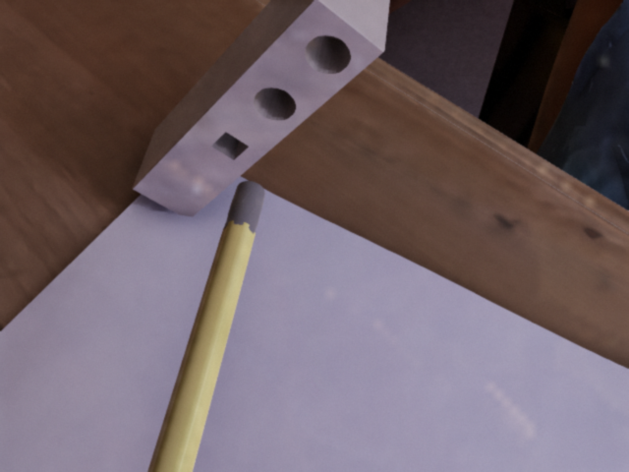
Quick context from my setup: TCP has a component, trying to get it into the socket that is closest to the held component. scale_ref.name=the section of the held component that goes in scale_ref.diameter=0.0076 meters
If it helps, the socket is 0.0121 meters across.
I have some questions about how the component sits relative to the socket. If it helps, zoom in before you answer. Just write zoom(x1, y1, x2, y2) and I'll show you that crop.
zoom(60, 30, 390, 360)
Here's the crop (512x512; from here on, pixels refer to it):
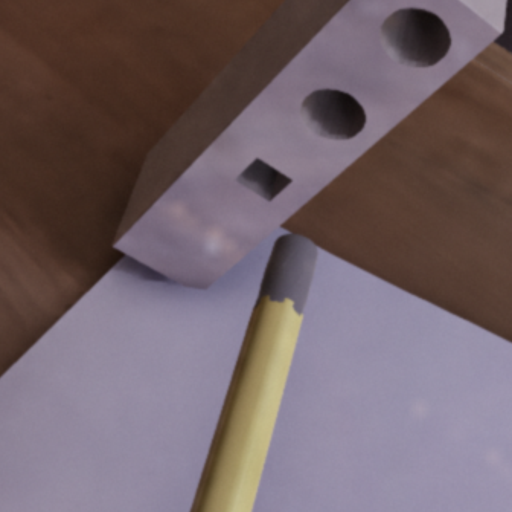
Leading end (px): [296, 248]
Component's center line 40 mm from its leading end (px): [238, 451]
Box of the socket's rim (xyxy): [300, 89, 366, 139]
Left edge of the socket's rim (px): [300, 106]
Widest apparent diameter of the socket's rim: 67 px
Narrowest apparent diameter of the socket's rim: 49 px
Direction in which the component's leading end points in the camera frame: [0.13, -0.72, 0.68]
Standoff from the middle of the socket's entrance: 3.48 cm
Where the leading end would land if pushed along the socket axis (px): [332, 103]
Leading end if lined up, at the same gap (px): [298, 259]

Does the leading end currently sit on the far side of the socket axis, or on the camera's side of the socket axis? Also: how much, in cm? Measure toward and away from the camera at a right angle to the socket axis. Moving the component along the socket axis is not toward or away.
Camera's side, 0.26 cm

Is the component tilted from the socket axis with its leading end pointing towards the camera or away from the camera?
Away

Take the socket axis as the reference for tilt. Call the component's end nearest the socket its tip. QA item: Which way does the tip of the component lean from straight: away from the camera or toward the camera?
The tip leans 5° away from the camera.

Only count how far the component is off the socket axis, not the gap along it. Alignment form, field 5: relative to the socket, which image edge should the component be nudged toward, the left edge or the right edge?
Right edge

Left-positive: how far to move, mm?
-0.6 mm

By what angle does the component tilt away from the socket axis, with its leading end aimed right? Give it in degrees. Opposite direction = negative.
1

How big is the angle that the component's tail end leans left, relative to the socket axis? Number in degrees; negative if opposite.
1
